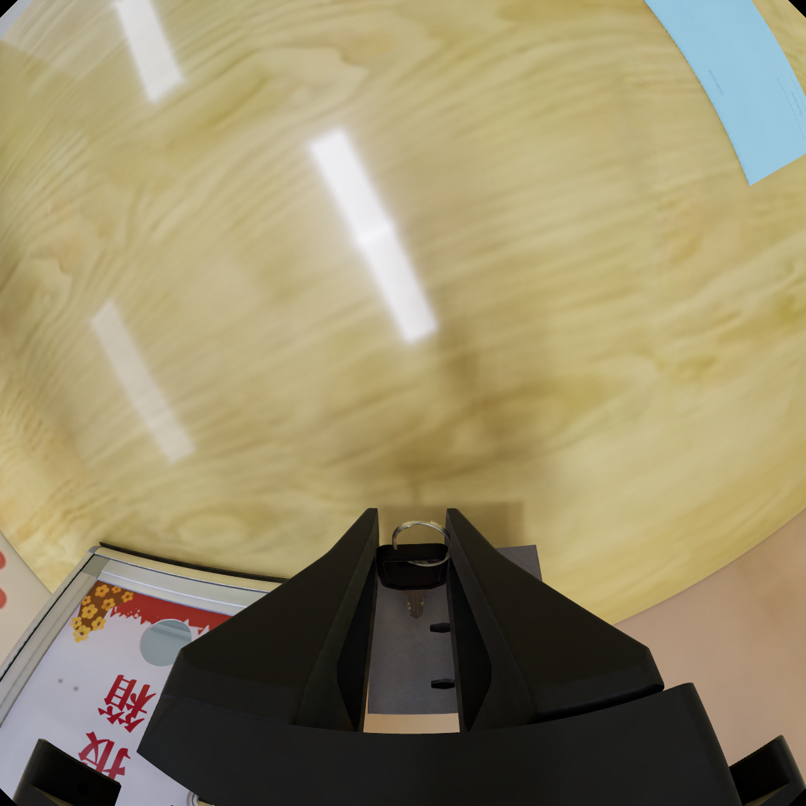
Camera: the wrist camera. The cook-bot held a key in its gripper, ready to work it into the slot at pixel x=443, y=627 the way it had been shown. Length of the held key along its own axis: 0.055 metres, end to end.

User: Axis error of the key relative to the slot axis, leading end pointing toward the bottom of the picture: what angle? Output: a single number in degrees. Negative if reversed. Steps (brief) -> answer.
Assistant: Leading end at [416, 617]
50 mm back along its center line: [410, 536]
If it were straight, that would be at [412, 570]
The difference has a component of 35.6 px toward the top of the picture
At about 3.47 px/mm, that's 35.6 / 3.47 = 10.3 mm
Its tail end leans asin(10.3 / 50) = 12° that way, so its leading end points toward the bottom of the picture
Final answer: +12

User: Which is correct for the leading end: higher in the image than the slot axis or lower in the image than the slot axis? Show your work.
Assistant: Leading end at [416, 617], slot at [443, 627]
Gap along the axis ≈ 7.1 mm
Pushed straight in, it lands at [416, 621]
Its miss has a component of 7.4 px toward the top of the picture
Scale that way ≈ 2.44 px/mm
Offset = 7.4 / 2.44 = 3.0 mm
Final answer: higher

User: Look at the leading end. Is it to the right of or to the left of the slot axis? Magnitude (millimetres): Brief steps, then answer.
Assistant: Leading end at [416, 617], slot at [443, 627]
Gap along the axis ≈ 7.1 mm
Pushed straight in, it lands at [416, 621]
Its miss has a component of 26.1 px to the left
Scale that way ≈ 2.65 px/mm
Offset = 26.1 / 2.65 = 9.8 mm
Final answer: left, 9.8 mm

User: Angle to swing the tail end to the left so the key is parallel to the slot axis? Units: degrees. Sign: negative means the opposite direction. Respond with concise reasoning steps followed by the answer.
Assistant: Leading end at [416, 617]
50 mm back along its center line: [410, 536]
If it were straight, that would be at [412, 570]
The difference has a component of 1.7 px to the left
At about 3.88 px/mm, that's 1.7 / 3.88 = 0.4 mm
Its tail end leans asin(0.4 / 50) = 0° that way
Final answer: 0

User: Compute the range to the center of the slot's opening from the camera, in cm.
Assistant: 15.3 cm

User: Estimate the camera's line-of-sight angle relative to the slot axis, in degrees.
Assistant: 12°

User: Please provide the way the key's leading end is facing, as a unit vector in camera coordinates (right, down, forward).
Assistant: [0.06, 0.84, 0.54]

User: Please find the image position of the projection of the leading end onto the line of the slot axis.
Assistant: [444, 623]
